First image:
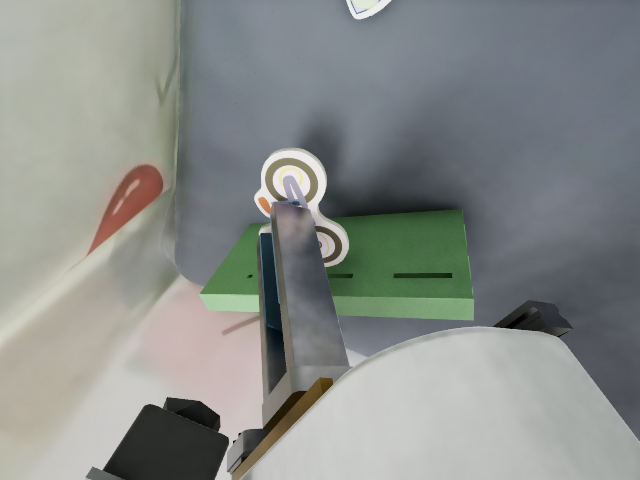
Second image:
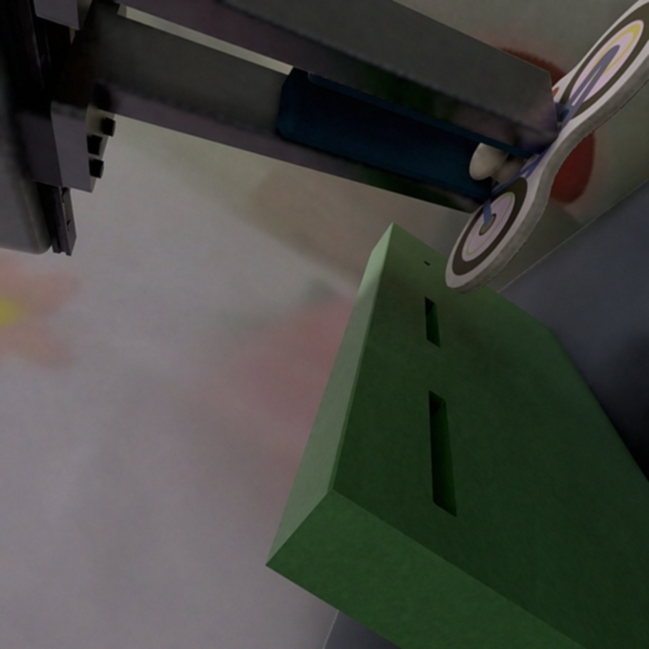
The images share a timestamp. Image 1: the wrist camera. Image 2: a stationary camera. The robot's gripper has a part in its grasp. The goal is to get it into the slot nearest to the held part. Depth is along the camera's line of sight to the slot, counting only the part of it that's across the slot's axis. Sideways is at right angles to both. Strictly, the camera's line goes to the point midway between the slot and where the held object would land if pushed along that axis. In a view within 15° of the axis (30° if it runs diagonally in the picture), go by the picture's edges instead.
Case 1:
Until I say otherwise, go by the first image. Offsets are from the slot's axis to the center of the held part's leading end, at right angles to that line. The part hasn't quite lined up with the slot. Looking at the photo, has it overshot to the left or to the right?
It has overshot to the right.

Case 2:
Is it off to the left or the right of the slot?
right

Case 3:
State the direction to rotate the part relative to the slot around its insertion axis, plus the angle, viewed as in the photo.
clockwise, 6°

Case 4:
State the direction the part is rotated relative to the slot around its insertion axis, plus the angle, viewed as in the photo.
counterclockwise, 6°

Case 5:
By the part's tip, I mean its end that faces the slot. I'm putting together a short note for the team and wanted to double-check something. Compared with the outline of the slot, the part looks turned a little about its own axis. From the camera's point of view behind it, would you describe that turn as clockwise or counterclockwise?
Counterclockwise

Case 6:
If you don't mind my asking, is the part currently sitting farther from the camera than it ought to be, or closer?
closer

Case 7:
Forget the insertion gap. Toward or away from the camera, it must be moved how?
Away from the camera

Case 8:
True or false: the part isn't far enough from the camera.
True
